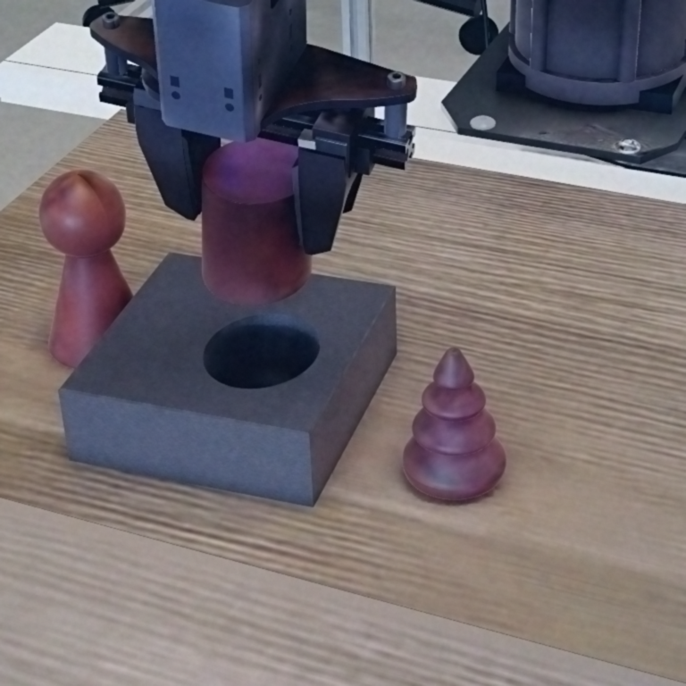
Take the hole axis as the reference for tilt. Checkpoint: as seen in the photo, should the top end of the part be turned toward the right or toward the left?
left

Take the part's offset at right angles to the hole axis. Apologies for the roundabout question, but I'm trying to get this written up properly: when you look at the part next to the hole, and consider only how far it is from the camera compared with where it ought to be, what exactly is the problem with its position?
It's too close to the camera

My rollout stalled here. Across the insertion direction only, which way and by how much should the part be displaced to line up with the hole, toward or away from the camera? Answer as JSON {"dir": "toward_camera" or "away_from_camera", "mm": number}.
{"dir": "away_from_camera", "mm": 5}

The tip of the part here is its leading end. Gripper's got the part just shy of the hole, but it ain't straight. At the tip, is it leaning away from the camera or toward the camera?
Away

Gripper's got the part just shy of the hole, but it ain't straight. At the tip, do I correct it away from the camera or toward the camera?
Toward
